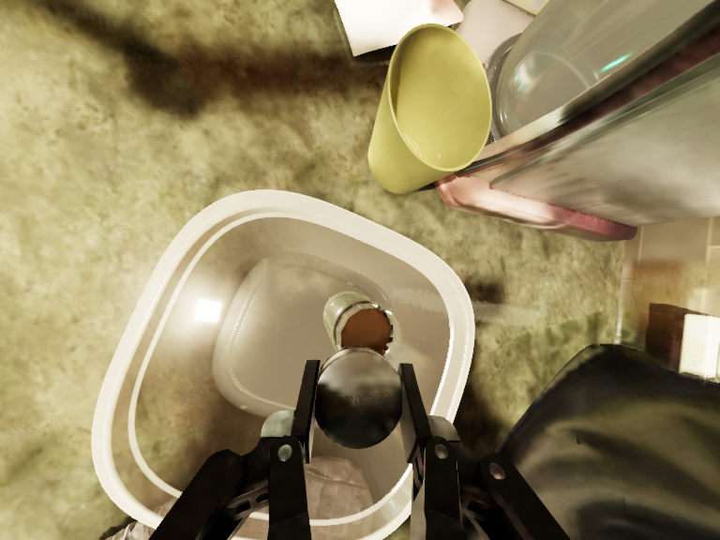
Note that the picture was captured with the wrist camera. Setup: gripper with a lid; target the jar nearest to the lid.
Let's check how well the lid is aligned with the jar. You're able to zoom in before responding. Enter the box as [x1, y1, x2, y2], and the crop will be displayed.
[210, 280, 440, 510]
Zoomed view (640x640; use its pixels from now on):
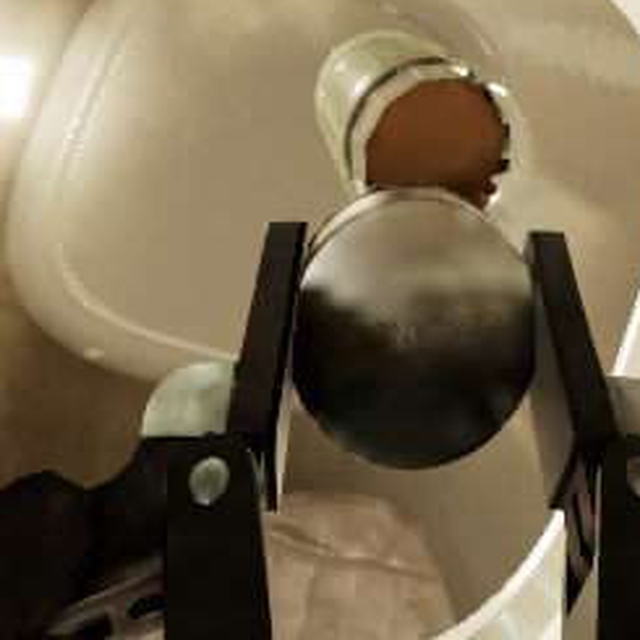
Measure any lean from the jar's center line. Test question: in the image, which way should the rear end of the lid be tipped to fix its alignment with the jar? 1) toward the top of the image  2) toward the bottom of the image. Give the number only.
2
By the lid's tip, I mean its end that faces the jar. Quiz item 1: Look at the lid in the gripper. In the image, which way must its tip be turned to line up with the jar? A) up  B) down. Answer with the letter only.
A
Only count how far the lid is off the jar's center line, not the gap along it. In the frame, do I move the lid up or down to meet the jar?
up
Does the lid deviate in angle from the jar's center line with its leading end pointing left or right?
Right
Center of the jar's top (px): (448, 161)
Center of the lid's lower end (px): (409, 305)
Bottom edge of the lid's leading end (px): (410, 435)
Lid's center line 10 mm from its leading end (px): (413, 322)
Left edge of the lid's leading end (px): (289, 312)
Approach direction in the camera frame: [-0.22, 0.01, 0.98]
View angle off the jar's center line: 21°
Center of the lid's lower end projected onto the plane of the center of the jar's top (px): (401, 288)
